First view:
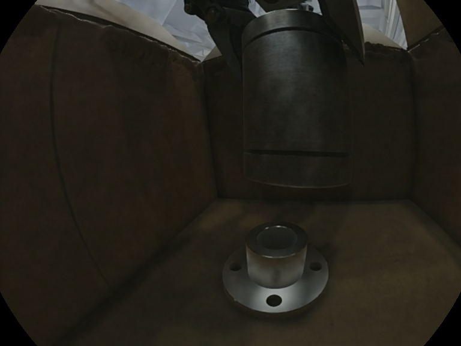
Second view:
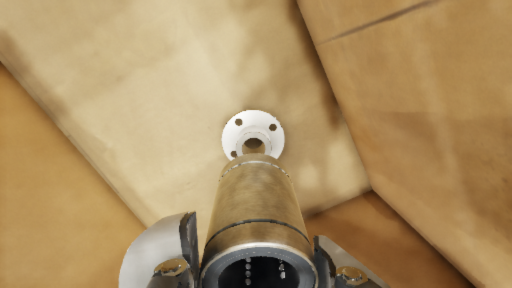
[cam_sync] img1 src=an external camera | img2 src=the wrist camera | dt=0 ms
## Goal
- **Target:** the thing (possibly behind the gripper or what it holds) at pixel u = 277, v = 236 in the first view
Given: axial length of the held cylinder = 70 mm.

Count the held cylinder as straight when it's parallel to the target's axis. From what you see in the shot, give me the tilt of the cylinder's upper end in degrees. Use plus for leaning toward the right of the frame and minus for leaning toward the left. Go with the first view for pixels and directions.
4°
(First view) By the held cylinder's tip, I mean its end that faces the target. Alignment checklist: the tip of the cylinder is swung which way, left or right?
left
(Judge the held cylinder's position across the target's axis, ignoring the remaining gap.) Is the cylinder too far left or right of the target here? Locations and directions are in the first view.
right
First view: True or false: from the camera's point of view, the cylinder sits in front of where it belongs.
False
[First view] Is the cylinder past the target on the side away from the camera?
Yes
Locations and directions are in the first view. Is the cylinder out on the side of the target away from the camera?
Yes
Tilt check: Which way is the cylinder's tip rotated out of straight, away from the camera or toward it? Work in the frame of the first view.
The tip is rotated 7° toward the camera.
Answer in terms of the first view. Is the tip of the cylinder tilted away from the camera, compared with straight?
No
